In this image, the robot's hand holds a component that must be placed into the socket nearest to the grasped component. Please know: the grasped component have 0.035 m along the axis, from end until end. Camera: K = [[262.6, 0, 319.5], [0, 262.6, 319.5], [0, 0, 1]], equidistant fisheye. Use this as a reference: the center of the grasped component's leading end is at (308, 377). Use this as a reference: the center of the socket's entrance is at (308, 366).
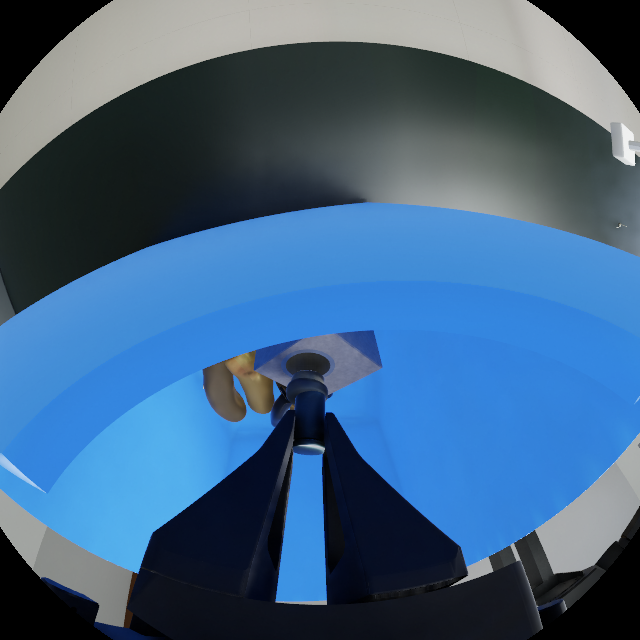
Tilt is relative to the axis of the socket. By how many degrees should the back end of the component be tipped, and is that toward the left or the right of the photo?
5°, toward the right.
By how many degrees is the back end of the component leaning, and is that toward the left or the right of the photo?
5°, toward the left.
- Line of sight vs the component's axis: 58°
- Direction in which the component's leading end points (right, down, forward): [0.03, -0.71, 0.71]
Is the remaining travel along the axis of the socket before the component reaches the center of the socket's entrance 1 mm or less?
No
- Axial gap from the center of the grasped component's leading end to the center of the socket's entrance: 6.2 mm
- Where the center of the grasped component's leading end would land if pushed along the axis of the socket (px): (307, 366)
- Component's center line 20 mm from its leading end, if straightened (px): (309, 417)
